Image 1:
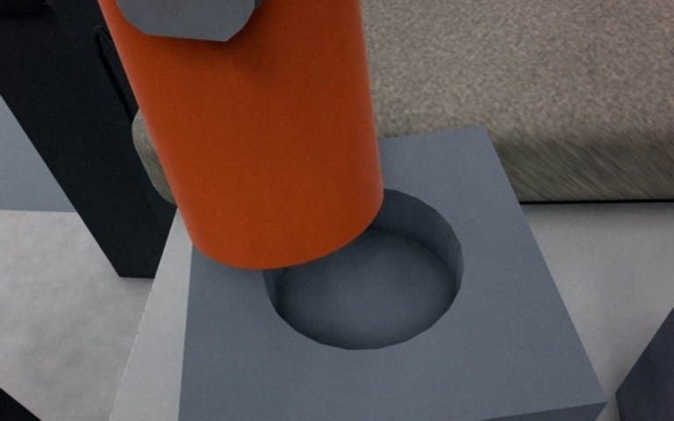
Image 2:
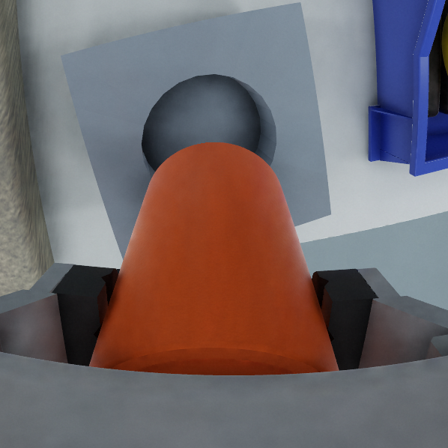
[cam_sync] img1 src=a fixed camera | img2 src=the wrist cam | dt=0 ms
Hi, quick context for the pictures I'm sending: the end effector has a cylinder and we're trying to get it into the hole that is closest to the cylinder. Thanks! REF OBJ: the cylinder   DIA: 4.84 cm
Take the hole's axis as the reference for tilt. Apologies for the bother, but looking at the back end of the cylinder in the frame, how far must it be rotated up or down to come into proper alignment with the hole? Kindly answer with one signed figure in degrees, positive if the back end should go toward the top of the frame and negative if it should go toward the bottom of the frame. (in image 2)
+5°

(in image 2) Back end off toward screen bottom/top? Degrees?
Toward screen bottom, 5°

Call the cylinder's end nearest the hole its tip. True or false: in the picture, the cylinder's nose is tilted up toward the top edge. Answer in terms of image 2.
True

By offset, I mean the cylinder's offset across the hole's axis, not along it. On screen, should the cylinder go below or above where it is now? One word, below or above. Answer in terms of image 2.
above

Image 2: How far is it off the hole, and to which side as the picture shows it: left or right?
2.5 mm to the left

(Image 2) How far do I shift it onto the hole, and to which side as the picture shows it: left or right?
2.5 mm to the right

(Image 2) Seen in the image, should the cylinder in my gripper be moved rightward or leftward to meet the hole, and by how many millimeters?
Rightward, 2.5 mm

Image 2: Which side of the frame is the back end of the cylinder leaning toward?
Left

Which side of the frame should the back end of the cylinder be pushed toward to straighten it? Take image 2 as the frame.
Right

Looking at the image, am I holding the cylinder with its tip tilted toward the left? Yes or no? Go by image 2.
No
